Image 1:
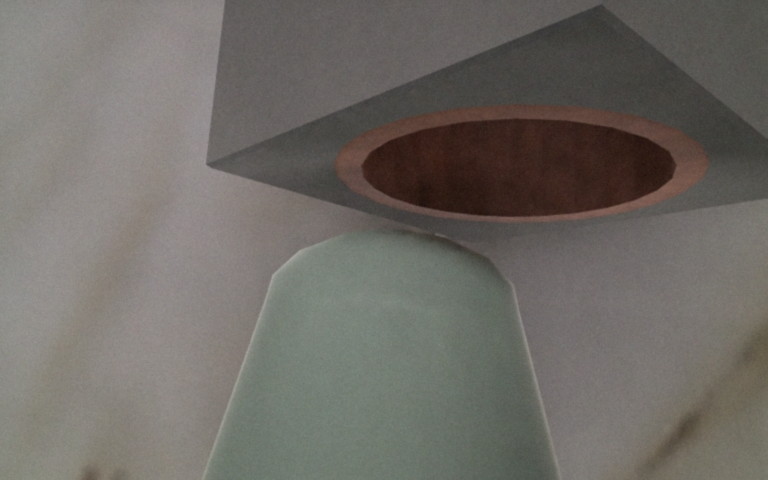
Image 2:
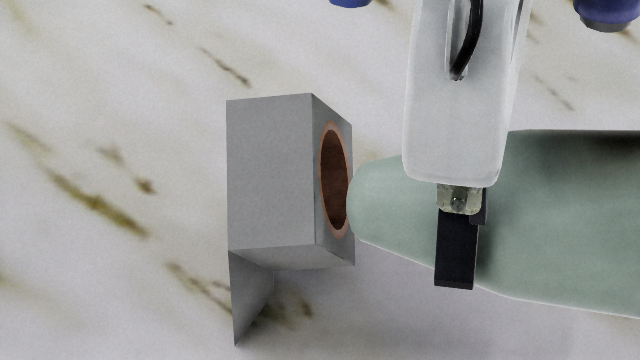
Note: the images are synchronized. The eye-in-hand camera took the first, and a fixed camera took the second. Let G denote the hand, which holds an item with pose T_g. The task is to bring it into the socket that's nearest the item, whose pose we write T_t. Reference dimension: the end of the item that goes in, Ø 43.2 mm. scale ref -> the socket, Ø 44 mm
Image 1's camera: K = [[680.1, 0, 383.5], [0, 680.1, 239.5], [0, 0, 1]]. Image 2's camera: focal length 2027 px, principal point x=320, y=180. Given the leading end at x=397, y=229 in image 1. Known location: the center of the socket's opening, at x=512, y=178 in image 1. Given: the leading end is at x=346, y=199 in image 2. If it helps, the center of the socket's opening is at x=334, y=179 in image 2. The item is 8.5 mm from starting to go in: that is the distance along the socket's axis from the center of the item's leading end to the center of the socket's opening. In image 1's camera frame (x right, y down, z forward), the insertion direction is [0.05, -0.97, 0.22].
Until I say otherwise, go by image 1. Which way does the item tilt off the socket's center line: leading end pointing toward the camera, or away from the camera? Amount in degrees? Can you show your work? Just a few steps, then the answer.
If it were straight, the item would be seen about 77° from end-on
It's seen about 87° from end-on
Its tail end leans 87 - 77 = 10° away from the camera, so its leading end points toward the camera
=> toward, 10°
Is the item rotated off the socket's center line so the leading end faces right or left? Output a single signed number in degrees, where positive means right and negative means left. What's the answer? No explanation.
1
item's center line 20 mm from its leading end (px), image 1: x=389, y=368
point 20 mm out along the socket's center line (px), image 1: x=510, y=314
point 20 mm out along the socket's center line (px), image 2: x=379, y=176
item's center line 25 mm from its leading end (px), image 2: x=404, y=204
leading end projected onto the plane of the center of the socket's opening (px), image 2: x=327, y=201
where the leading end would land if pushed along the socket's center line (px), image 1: x=399, y=173
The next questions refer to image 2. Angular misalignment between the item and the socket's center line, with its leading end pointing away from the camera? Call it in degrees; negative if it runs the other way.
-5
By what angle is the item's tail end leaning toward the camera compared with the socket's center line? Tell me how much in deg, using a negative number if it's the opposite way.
-5
